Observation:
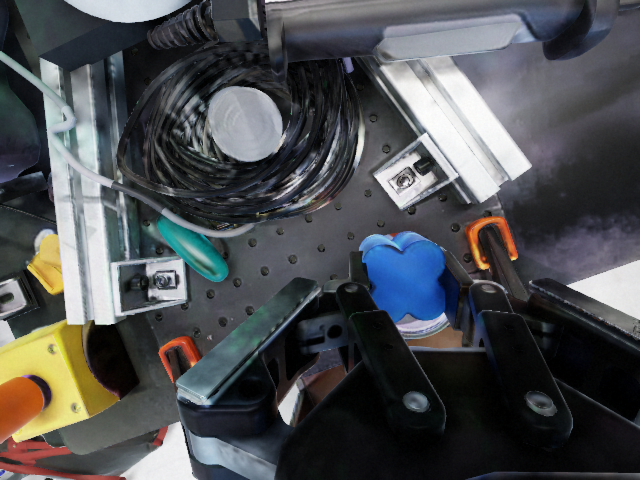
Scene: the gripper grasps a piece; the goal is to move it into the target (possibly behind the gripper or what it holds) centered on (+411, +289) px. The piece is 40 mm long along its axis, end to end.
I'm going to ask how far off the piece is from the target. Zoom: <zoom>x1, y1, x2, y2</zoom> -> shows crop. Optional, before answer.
<zoom>290, 160, 540, 410</zoom>
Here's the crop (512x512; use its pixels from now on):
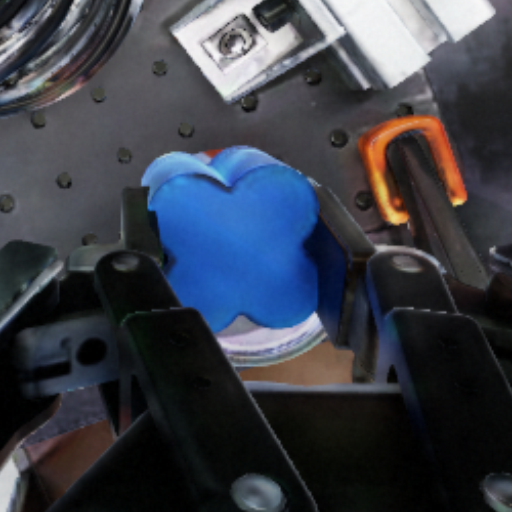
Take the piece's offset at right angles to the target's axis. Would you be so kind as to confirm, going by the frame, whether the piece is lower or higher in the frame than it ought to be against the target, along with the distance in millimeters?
Higher, 19.1 mm
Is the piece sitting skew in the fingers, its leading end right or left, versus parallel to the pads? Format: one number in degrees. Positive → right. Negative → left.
1.0
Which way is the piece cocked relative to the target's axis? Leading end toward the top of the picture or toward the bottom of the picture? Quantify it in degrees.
up, 2.0°
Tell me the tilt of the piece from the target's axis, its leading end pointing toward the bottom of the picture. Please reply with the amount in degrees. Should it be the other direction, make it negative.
-2.0
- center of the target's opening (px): (248,264)
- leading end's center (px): (211,215)
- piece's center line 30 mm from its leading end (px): (228,241)
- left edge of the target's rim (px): (153,263)
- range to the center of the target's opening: 22.4 cm
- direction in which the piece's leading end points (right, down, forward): [0.08, -0.13, 0.99]
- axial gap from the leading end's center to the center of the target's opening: 22.6 mm
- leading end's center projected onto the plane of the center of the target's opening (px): (201,202)
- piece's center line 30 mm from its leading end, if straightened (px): (228,237)
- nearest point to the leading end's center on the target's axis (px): (263,284)
